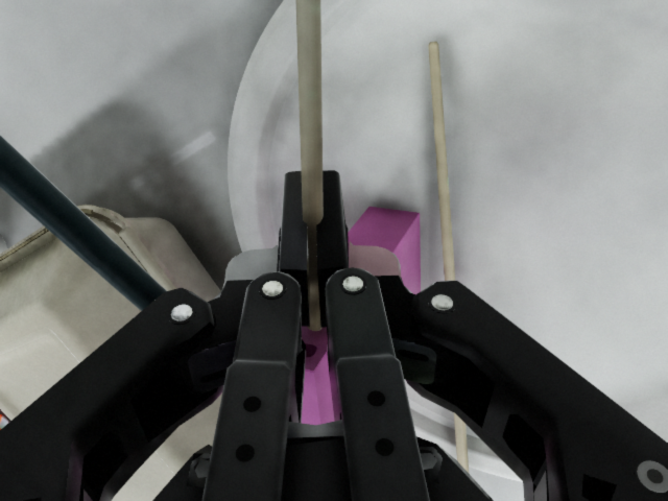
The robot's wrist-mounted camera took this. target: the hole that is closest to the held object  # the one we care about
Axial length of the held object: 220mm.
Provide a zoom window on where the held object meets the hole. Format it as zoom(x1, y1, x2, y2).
zoom(240, 250, 390, 400)
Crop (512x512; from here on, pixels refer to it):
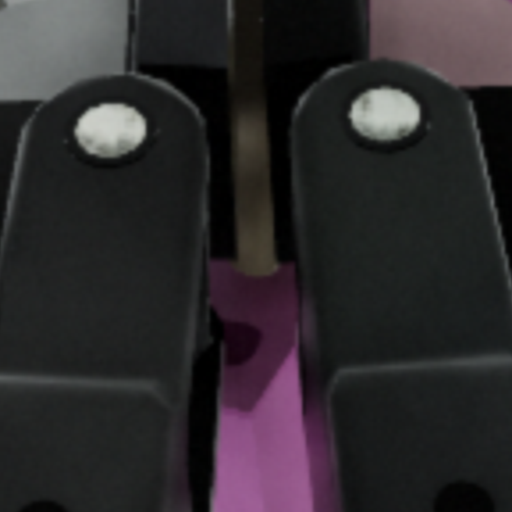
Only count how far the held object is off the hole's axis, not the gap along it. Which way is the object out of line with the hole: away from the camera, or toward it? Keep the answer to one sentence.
It is out of line away from the camera.
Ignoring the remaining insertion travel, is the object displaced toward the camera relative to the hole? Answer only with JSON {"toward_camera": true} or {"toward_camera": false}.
{"toward_camera": false}
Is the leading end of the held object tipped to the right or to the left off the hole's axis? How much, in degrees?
left, 4°
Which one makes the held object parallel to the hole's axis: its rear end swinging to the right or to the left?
left
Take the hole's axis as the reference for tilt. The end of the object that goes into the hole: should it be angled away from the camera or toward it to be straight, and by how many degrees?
Toward the camera, 13°
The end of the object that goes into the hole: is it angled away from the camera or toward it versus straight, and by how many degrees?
Away from the camera, 13°
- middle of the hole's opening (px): [227, 342]
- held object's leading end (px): [256, 257]
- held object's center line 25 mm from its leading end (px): [251, 48]
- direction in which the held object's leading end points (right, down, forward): [-0.01, 0.72, 0.69]
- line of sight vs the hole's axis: 50°
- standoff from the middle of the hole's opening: 1.2 mm
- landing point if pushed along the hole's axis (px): [257, 268]
